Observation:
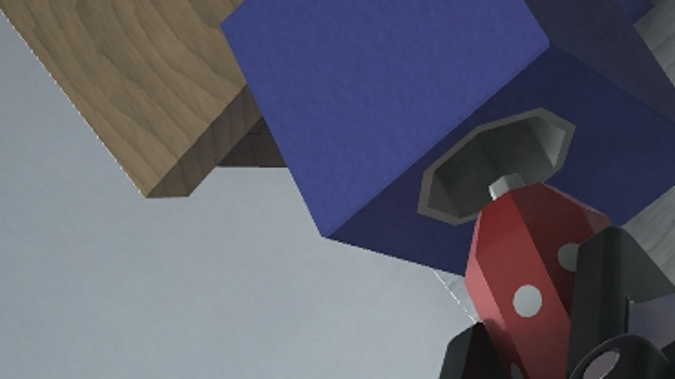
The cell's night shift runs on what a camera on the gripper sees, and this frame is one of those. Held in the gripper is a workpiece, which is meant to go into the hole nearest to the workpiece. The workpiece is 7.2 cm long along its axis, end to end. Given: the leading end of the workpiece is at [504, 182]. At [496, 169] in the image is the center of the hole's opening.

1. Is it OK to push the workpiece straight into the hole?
Not yet. Tilt the workpiece's back end 4° right and 5° closer to the camera, pivoting on its leading end. Move the workpiece 0.003 m farther from the camera. Then push it straight in.
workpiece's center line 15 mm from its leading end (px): [543, 266]
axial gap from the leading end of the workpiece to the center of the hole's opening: 0.004 m
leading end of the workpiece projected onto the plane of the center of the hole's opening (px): [492, 161]
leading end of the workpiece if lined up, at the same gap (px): [508, 190]
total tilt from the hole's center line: 7°
